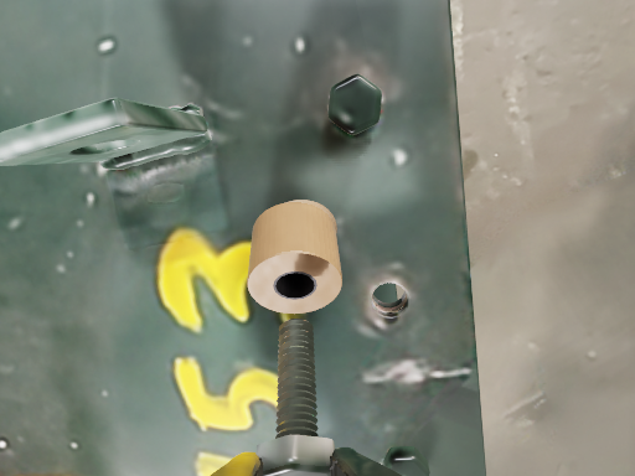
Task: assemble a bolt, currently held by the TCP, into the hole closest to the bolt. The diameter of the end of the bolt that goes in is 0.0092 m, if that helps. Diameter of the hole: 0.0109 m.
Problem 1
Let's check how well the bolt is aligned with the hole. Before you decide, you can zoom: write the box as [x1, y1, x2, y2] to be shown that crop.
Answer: [180, 230, 400, 450]
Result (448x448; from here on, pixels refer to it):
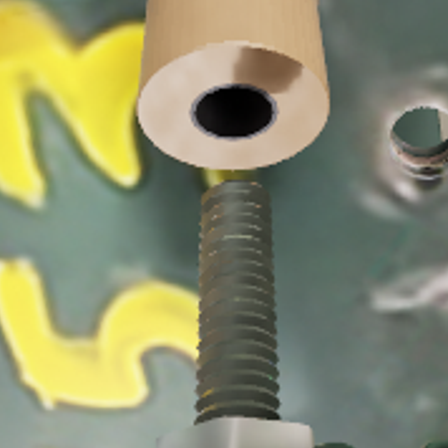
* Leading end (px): x=236, y=196
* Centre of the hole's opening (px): x=234, y=113
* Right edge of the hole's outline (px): x=273, y=112
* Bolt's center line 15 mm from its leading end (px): x=236, y=306
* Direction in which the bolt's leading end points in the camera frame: [-0.05, -0.69, 0.72]
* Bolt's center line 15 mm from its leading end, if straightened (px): x=238, y=305
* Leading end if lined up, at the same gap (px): x=235, y=182
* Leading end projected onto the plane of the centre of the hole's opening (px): x=234, y=127

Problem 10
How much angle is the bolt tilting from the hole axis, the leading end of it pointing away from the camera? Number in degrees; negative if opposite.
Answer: -1

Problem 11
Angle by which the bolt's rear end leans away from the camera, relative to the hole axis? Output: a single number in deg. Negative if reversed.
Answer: +1

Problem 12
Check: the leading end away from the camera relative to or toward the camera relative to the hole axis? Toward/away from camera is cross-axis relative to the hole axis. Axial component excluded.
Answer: Away

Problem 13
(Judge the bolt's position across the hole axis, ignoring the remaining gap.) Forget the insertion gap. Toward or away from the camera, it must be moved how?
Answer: Toward the camera
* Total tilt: 1 degree
